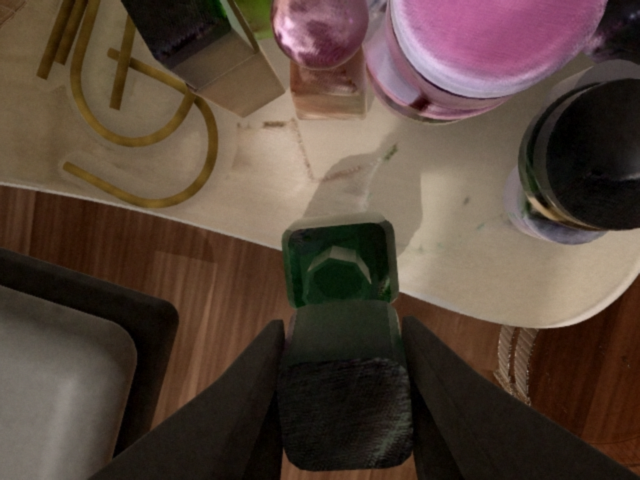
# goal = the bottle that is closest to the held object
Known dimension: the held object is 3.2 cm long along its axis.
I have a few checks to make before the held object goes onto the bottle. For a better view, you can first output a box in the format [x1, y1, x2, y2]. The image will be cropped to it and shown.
[200, 200, 460, 460]
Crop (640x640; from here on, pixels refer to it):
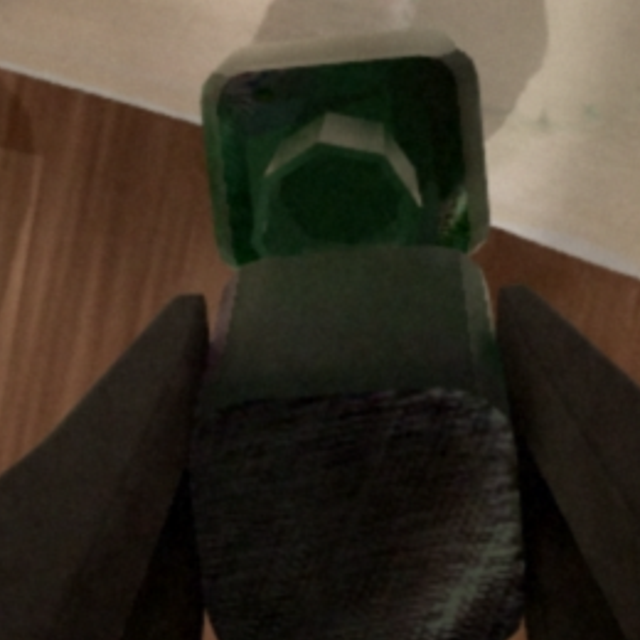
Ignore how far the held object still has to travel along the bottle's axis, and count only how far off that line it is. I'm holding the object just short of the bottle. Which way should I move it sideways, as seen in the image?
Left.
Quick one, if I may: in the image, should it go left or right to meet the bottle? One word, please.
left
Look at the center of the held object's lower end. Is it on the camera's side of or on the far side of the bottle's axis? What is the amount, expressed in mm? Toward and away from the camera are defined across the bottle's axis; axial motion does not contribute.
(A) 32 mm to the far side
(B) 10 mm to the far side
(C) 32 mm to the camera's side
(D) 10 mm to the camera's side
B
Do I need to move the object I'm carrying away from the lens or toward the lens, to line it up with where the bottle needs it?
I need to move it toward the lens.
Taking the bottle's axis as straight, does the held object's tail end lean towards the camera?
No
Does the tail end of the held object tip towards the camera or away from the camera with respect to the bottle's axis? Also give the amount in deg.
Away, 4°
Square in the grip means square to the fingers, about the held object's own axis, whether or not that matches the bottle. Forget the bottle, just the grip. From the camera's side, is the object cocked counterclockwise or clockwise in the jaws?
counterclockwise
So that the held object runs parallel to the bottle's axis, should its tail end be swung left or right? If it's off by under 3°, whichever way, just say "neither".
neither
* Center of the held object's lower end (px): [360, 371]
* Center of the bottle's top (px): [335, 226]
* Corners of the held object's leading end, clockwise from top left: [214, 261], [485, 241], [502, 479], [242, 494]
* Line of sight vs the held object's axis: 25°
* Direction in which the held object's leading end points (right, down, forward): [0.06, -0.20, 0.98]
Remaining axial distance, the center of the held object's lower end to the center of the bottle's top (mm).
Can't tell exactly from nearly end-on: about 26 to 43 mm. A side view would settle it.
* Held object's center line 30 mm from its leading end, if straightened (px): [355, 494]
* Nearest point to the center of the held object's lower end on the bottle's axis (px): [327, 286]
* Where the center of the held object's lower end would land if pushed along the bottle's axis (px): [362, 297]
